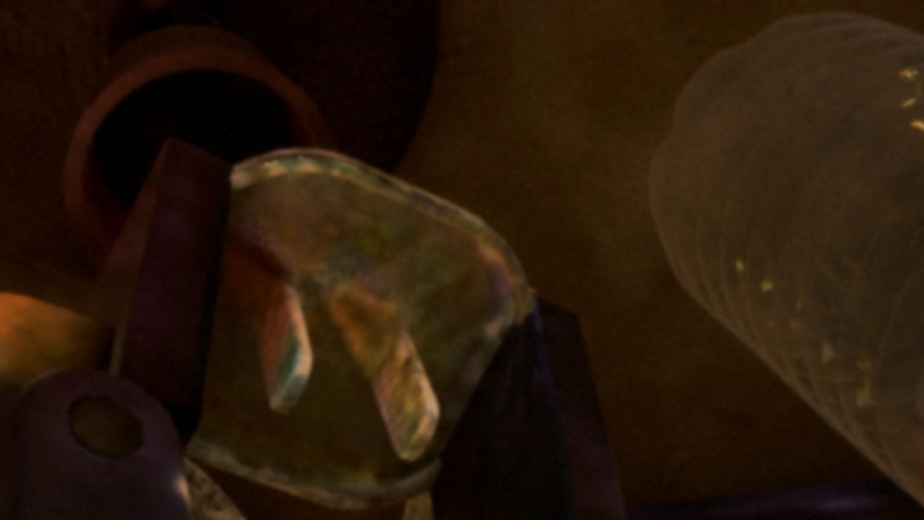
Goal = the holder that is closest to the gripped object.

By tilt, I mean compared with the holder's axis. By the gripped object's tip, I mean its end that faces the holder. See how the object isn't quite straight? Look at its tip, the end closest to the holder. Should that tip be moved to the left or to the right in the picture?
Left

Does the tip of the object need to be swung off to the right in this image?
No.

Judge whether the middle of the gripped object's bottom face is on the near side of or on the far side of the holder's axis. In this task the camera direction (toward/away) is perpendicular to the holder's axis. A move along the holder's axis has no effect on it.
far side

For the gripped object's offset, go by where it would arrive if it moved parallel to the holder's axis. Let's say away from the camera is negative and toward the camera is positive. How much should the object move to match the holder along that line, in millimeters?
+13.0 mm

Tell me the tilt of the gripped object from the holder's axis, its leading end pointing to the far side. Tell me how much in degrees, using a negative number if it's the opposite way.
1

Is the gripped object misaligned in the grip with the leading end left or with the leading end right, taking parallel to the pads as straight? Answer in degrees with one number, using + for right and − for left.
0

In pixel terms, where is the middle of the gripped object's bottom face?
[332, 331]

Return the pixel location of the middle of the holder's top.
[205, 188]

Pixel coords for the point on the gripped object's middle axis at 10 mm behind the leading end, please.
[345, 373]

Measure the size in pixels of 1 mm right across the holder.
9.4

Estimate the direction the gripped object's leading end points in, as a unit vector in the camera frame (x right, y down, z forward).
[-0.17, -0.39, 0.91]

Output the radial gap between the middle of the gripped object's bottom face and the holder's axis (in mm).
15.3

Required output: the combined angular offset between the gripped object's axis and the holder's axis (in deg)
2
